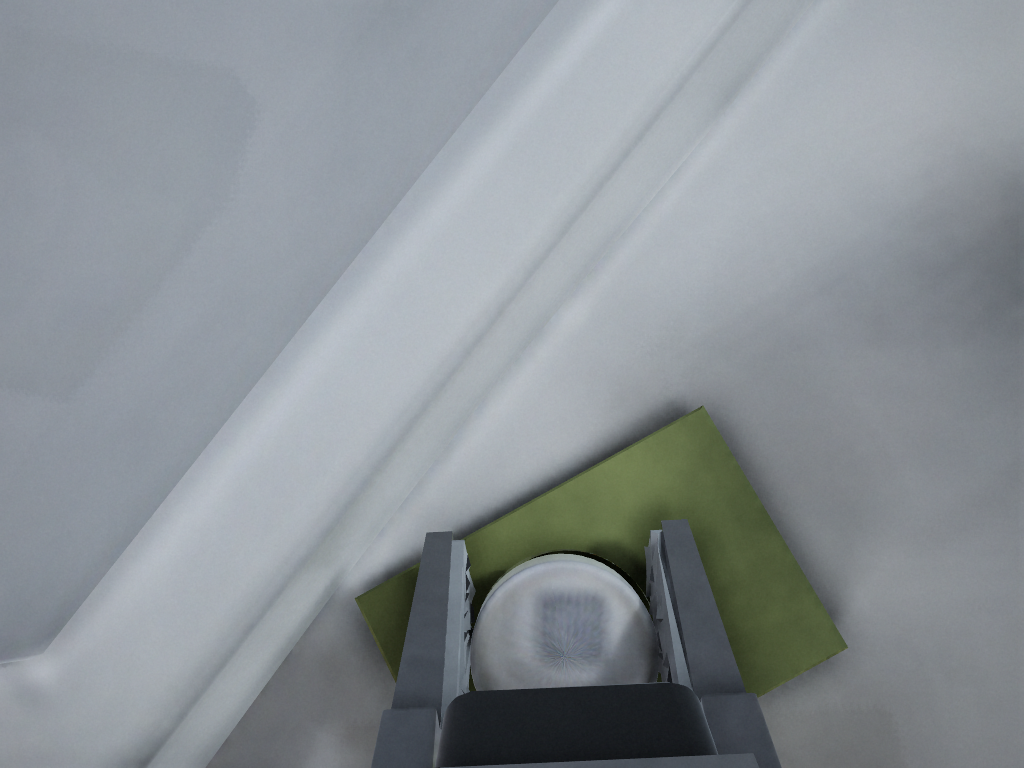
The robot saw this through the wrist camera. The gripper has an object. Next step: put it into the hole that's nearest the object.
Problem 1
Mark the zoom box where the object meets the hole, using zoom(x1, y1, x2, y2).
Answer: zoom(440, 458, 750, 768)
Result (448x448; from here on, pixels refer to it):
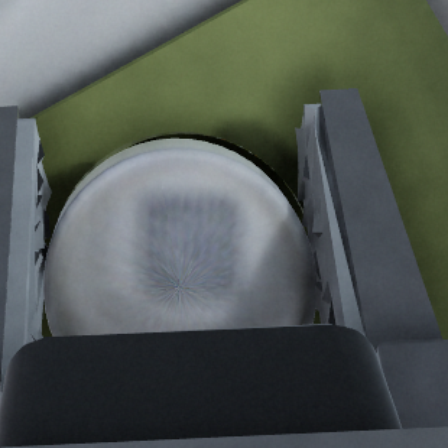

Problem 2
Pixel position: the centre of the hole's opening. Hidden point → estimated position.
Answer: [182, 266]

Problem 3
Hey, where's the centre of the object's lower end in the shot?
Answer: [177, 268]

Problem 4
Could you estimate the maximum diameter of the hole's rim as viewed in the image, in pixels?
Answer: 276 px

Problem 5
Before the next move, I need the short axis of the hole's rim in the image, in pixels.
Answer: 265 px

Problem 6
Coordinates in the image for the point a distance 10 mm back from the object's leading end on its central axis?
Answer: [179, 281]

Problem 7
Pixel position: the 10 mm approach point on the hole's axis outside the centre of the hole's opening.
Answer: [177, 272]

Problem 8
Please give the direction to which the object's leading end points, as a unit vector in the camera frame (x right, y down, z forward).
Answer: [0.03, 0.11, 0.99]

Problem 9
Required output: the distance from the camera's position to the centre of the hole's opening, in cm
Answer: 18.5 cm

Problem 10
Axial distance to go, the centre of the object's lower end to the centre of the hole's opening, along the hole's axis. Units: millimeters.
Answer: Can't tell exactly when looking along the axis: about 4 to 23 mm. A look from the side would help.

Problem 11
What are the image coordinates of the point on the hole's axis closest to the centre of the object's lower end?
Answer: [178, 270]

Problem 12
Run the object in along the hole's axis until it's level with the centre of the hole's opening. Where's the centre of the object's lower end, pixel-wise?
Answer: [180, 264]

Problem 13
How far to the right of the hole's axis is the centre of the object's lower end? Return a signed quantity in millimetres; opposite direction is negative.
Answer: -0.2

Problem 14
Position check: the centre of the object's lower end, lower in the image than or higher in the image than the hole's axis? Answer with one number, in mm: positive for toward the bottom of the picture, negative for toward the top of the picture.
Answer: -0.3

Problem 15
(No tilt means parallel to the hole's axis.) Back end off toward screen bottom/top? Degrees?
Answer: Toward screen bottom, 4.9°
